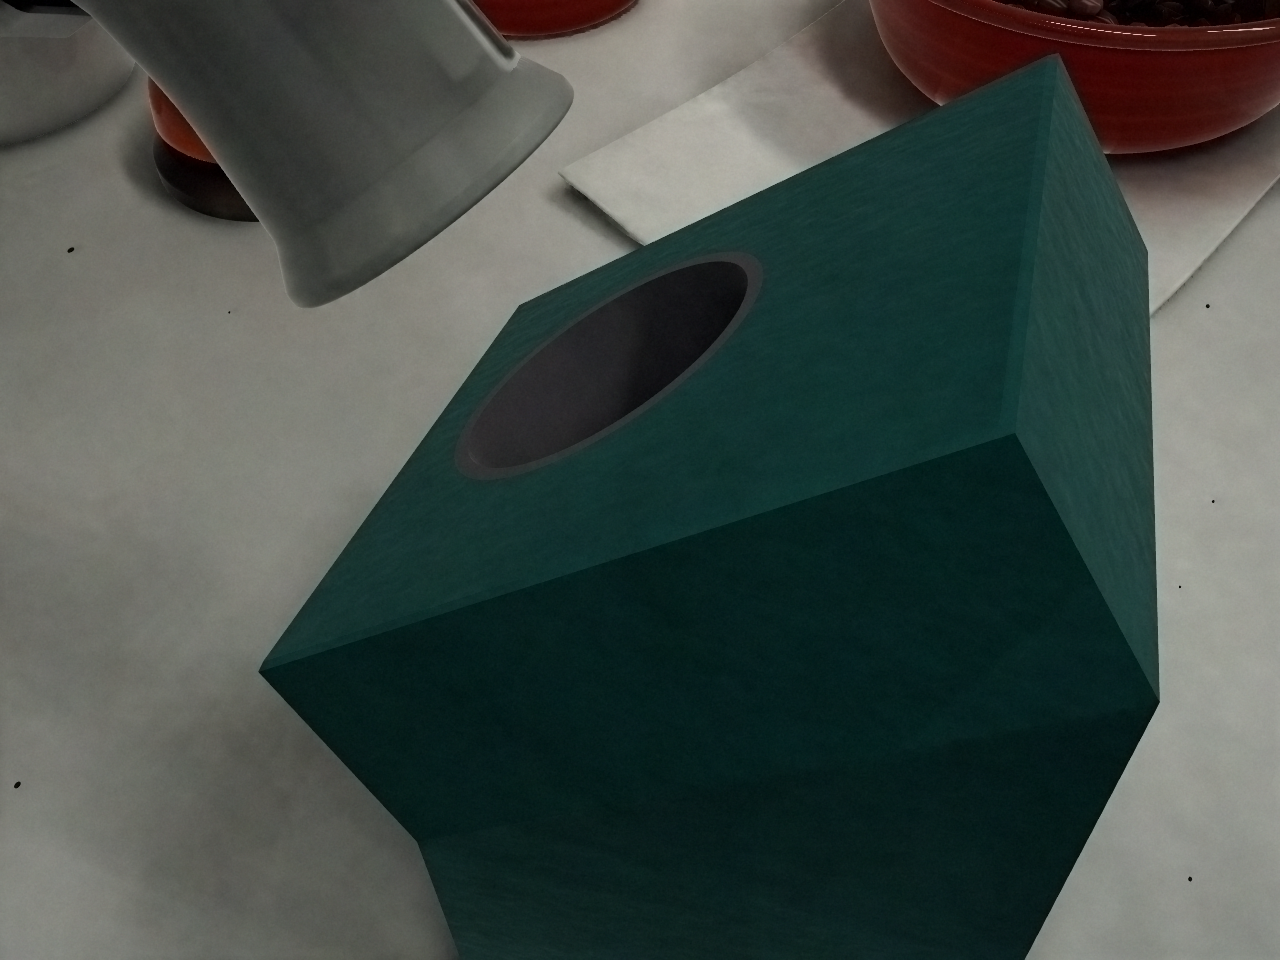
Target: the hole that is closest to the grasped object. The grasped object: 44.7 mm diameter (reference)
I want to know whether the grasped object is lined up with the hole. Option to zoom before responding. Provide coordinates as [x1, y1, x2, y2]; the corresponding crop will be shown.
[60, 0, 780, 720]
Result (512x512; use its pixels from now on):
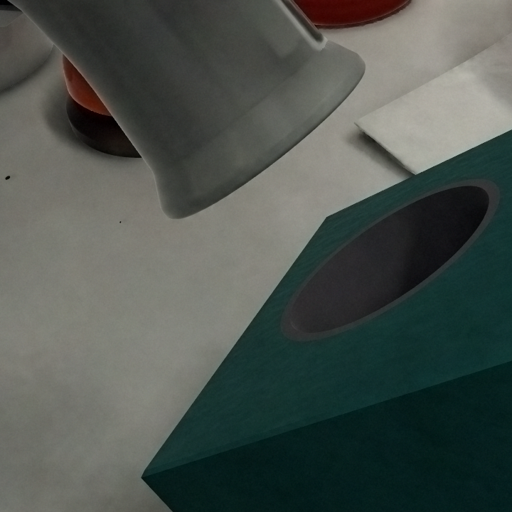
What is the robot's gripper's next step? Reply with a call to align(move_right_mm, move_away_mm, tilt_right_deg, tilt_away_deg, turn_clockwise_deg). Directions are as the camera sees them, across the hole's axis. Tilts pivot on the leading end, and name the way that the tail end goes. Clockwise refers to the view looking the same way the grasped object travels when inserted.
align(6.2, 2.1, 3, 0, 0)
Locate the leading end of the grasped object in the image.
[267, 141]
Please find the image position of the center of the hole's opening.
[386, 256]
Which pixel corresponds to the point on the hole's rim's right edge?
[483, 188]
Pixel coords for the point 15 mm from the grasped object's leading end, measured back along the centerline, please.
[212, 71]
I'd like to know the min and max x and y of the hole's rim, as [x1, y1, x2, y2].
[290, 186, 489, 332]
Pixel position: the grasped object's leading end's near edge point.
[278, 161]
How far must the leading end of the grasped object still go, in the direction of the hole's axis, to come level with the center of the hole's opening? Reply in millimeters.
31.2 mm
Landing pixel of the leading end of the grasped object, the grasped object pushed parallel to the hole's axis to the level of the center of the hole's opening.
[362, 276]
